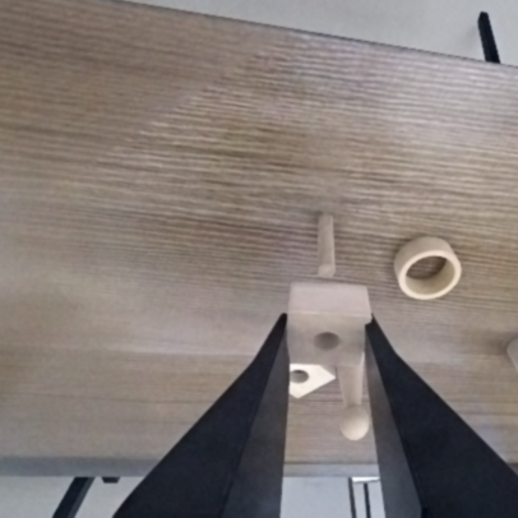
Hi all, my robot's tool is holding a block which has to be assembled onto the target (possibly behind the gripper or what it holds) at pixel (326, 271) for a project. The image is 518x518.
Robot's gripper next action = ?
It's lined up and straight, so guide it straight on.

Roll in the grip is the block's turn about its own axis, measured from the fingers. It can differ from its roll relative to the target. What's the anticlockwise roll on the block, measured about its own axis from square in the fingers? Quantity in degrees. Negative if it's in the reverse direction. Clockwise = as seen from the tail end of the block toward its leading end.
-10
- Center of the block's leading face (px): (325,309)
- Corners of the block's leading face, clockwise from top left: (291,280), (367,285), (356,334), (287,331)
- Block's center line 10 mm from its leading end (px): (326,329)
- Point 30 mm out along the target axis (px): (326,320)
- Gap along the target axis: 0.0243 m
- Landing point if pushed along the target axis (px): (325,271)
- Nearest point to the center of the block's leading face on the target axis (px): (326,309)
